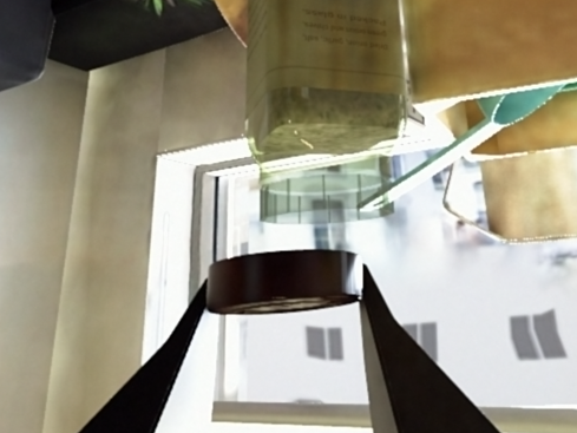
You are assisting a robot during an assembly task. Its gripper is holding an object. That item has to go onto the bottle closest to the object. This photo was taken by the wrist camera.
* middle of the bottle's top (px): (327, 217)
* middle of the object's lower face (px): (286, 263)
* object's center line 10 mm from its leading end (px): (286, 299)
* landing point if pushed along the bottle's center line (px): (286, 223)
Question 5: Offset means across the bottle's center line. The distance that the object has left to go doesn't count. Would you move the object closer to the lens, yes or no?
Yes
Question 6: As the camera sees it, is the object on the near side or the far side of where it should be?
the far side
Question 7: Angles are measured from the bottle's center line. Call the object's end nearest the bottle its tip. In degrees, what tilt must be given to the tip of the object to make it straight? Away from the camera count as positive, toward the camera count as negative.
-7°
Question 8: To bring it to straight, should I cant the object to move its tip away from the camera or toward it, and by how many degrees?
Tip toward the camera, 7°
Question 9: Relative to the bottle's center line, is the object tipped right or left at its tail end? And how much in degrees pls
right, 1°
